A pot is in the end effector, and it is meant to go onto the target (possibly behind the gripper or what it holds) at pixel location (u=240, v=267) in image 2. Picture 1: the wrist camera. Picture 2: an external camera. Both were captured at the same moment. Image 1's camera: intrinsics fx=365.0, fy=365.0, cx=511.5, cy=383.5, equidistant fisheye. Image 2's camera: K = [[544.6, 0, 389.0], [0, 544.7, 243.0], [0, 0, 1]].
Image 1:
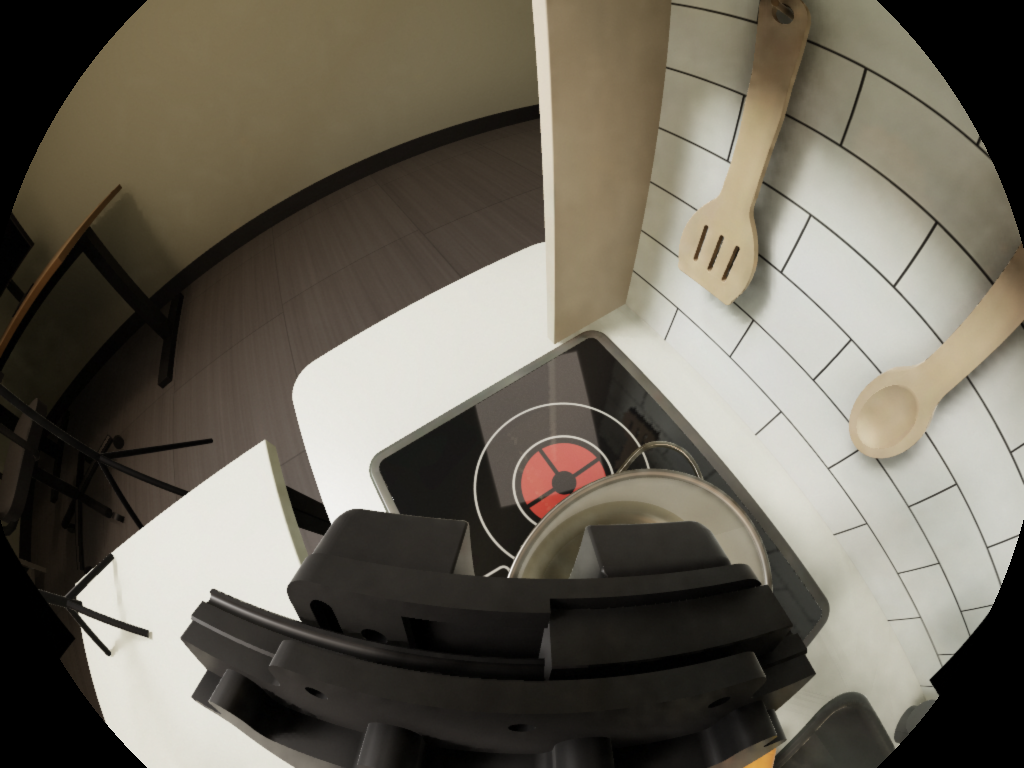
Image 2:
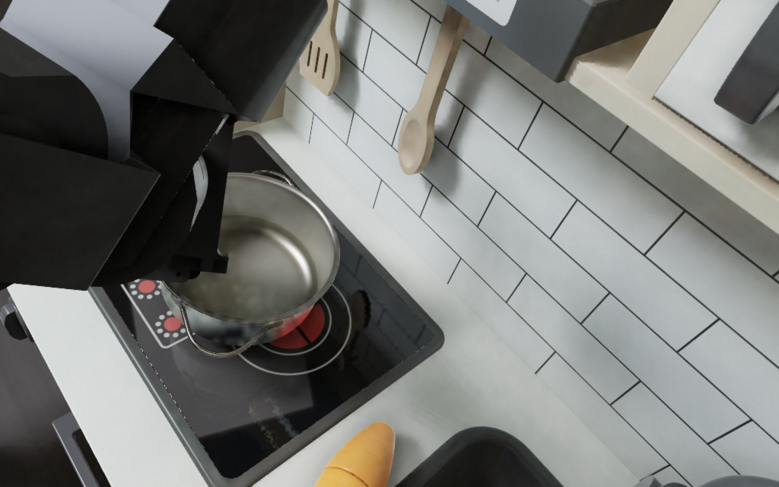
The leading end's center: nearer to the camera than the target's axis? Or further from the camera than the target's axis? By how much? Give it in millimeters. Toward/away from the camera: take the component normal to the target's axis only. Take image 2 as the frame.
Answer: nearer, 21.7 mm
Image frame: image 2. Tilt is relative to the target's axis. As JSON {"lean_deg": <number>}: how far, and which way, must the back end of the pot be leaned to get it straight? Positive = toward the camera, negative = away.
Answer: {"lean_deg": -3}
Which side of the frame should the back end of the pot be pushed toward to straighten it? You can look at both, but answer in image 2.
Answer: Left
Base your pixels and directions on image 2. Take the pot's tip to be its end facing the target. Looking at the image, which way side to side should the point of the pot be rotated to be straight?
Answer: Right
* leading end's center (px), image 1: (618, 601)
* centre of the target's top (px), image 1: (612, 563)
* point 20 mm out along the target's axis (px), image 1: (619, 561)
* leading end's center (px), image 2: (241, 283)
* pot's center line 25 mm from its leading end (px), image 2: (245, 263)
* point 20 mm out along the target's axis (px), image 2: (241, 250)
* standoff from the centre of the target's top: 9.8 mm
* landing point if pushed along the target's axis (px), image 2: (241, 291)
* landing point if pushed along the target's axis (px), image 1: (615, 600)
